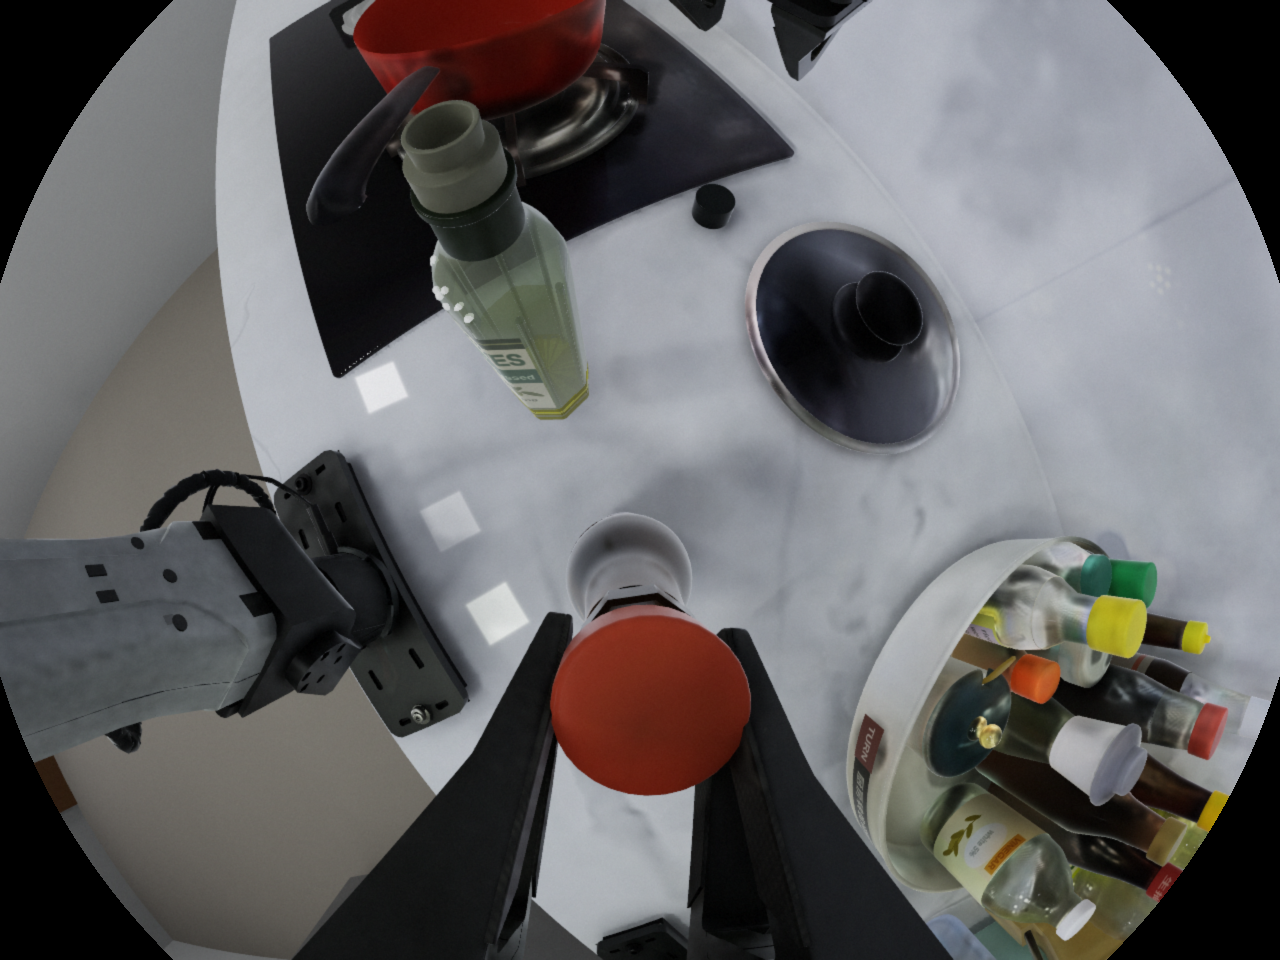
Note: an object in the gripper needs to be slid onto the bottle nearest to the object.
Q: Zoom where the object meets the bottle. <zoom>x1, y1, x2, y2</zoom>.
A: <zoom>450, 560, 750, 860</zoom>
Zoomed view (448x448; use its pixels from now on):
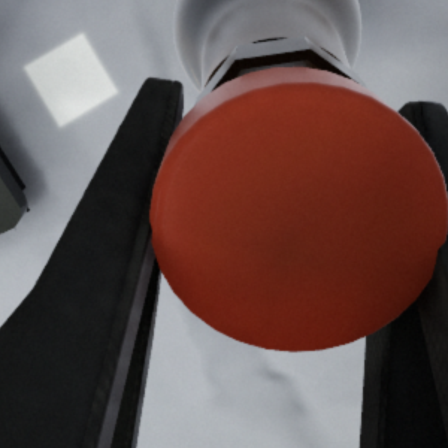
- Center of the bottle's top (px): [285, 139]
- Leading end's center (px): [290, 188]
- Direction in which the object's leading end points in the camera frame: [-0.09, 0.12, 0.99]
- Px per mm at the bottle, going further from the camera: 7.1
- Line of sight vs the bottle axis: 18 degrees
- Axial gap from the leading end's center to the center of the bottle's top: 11.0 mm
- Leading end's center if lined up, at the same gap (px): [290, 167]
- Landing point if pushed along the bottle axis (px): [285, 158]

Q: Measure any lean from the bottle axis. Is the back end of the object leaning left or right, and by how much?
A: Right, 3°

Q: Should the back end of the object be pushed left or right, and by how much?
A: Left, 3°

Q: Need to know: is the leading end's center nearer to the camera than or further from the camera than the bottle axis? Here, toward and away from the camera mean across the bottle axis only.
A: Further

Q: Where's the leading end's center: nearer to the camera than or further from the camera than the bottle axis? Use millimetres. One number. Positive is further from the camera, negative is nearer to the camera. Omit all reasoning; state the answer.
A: 2.7

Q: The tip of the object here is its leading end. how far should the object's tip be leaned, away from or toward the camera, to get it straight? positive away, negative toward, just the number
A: -3°
